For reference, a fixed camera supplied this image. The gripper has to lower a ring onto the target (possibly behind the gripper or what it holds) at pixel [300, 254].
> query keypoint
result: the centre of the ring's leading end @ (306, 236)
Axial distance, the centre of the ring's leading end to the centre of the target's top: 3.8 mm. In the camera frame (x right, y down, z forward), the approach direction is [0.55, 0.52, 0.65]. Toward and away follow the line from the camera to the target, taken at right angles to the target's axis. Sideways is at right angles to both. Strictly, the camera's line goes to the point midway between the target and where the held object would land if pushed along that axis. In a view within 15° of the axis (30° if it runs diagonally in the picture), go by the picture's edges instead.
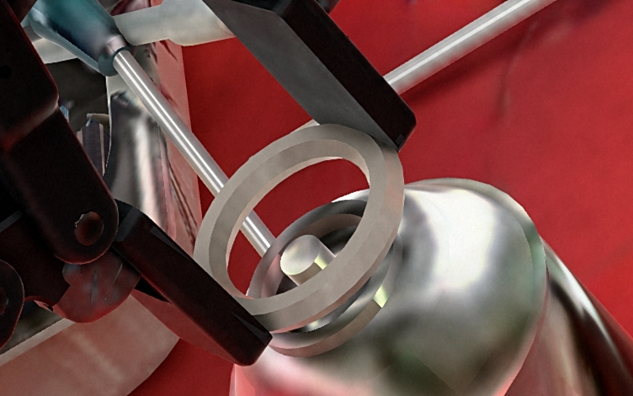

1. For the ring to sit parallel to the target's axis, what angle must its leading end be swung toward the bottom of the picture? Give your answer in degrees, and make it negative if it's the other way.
-1
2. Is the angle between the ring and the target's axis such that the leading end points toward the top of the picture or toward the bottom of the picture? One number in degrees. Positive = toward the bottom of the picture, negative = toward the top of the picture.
+1
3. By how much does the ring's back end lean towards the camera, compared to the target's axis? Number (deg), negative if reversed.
0
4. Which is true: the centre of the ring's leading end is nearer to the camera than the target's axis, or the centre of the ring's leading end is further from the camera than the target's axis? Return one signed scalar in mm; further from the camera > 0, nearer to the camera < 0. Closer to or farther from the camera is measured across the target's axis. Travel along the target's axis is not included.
-3
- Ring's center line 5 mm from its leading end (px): (289, 219)
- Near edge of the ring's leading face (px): (362, 291)
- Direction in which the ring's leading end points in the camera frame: [0.54, 0.53, 0.66]
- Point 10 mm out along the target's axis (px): (266, 221)
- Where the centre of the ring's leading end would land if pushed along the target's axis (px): (318, 249)
